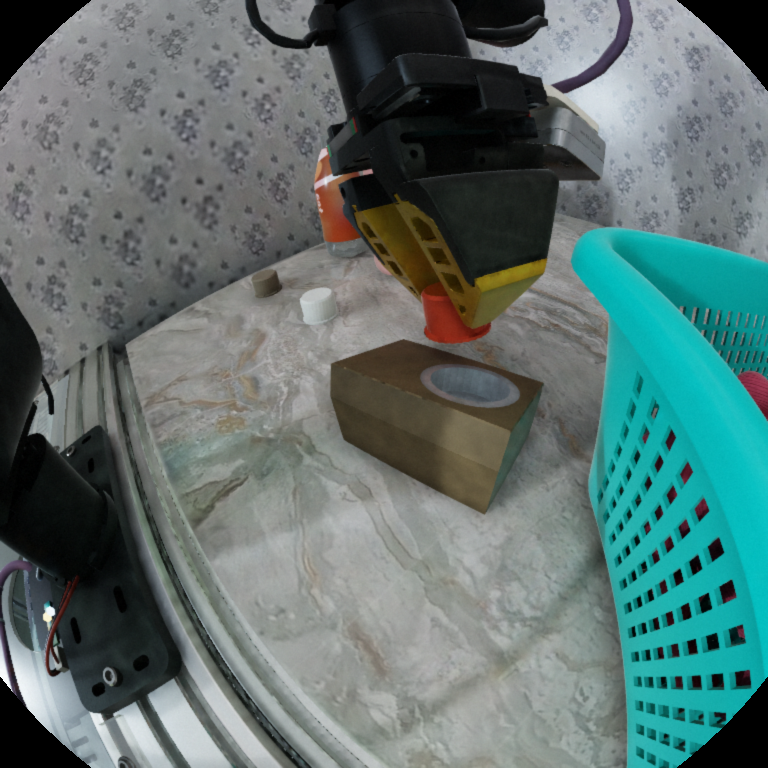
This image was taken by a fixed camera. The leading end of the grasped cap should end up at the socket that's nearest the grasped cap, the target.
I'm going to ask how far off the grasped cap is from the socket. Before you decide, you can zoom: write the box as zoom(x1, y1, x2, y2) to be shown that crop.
zoom(350, 270, 550, 470)
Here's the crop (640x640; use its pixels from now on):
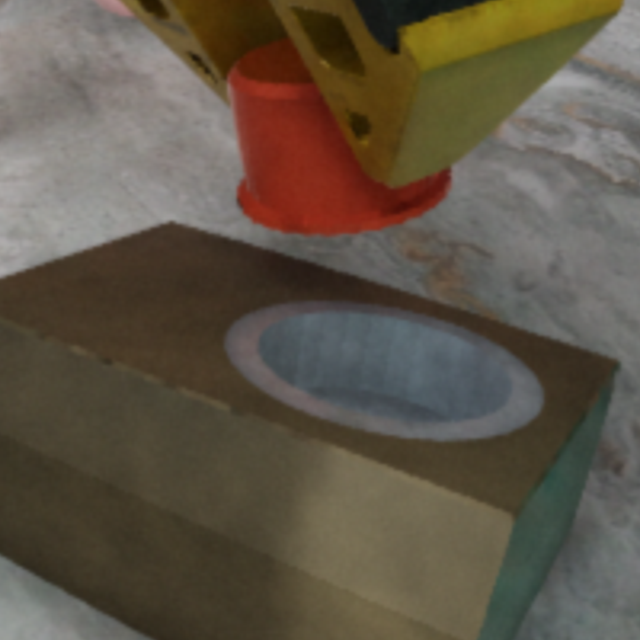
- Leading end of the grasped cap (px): x=344, y=187
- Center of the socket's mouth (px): x=386, y=361
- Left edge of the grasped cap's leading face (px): x=239, y=193
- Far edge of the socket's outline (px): x=390, y=317
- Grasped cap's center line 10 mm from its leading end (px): x=336, y=125
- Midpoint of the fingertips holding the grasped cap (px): x=346, y=163
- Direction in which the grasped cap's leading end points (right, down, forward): [0.21, 0.84, 0.51]
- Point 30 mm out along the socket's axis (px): x=424, y=145
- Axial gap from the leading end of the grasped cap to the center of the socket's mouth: 17 mm
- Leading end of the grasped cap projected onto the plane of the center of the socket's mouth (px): x=328, y=294
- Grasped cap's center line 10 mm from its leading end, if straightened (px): x=354, y=123
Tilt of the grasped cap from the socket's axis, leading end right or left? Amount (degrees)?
Right, 14°
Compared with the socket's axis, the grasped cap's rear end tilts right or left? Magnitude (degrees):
Left, 14°
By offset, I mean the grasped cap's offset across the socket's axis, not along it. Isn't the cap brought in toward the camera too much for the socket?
No
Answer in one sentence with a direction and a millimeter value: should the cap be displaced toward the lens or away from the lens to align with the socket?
It should be displaced 23 mm toward the lens.
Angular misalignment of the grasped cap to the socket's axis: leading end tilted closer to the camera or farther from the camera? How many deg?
Farther, 11°
